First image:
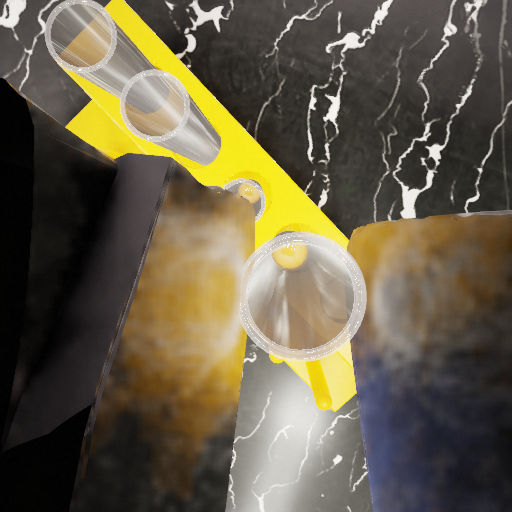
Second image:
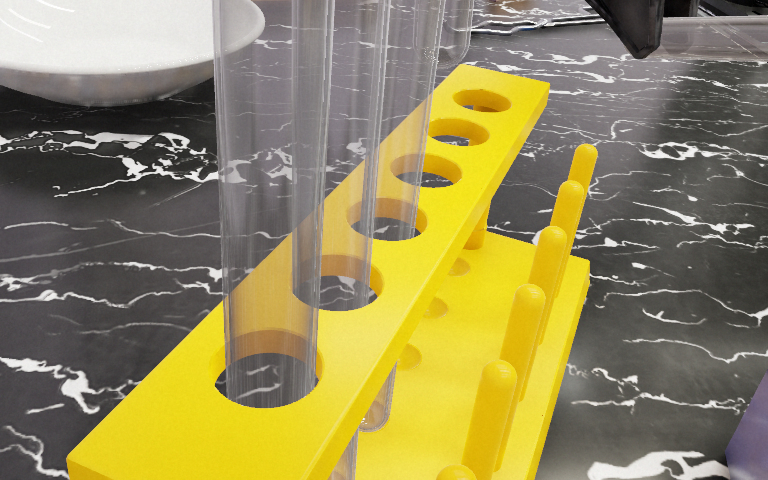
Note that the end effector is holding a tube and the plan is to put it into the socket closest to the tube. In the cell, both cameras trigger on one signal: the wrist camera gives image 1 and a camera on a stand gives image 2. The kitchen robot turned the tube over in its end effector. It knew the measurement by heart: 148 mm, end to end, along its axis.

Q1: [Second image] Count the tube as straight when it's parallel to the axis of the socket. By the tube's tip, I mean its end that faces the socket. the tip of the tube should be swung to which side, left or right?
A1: left
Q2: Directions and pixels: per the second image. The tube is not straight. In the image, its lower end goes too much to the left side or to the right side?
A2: right
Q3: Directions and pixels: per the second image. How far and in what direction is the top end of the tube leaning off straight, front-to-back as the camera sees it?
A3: 4.5° toward the camera
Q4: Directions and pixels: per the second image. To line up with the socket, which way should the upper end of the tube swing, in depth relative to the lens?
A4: Away from the lens
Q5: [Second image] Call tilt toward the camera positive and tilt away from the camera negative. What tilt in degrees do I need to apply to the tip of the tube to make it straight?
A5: +4.5°
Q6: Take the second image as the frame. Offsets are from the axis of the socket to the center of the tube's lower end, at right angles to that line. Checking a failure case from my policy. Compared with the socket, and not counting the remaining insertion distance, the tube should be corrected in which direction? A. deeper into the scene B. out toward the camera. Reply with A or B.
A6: A
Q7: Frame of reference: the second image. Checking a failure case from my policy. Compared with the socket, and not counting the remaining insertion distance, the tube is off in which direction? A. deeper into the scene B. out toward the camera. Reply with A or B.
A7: B
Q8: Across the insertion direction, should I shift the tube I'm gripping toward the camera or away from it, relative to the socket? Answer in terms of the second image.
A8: I should shift it away from the camera.
